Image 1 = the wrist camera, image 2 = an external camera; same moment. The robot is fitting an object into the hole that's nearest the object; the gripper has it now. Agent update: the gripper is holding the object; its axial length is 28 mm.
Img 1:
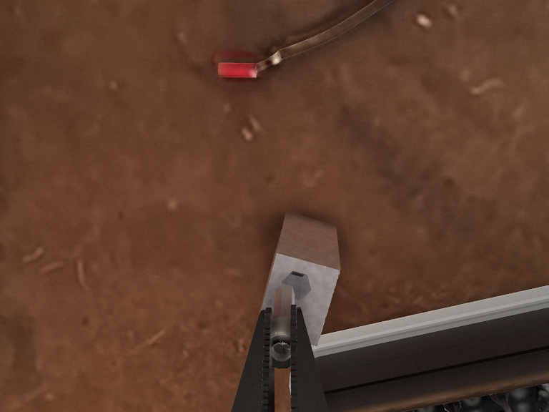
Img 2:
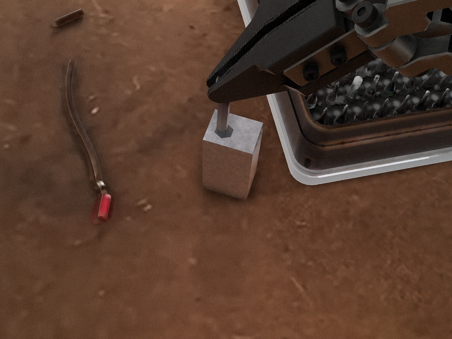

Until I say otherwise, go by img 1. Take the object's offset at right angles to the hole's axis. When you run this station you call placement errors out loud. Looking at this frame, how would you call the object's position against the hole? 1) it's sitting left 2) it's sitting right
1
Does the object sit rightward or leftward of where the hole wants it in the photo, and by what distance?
Leftward, 2.4 mm
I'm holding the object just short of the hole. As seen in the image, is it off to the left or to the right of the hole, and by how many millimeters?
To the left, 2.4 mm
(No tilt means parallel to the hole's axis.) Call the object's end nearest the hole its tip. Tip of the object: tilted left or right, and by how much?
Left by 2°
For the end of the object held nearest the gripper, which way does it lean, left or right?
right
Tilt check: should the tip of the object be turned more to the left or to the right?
right
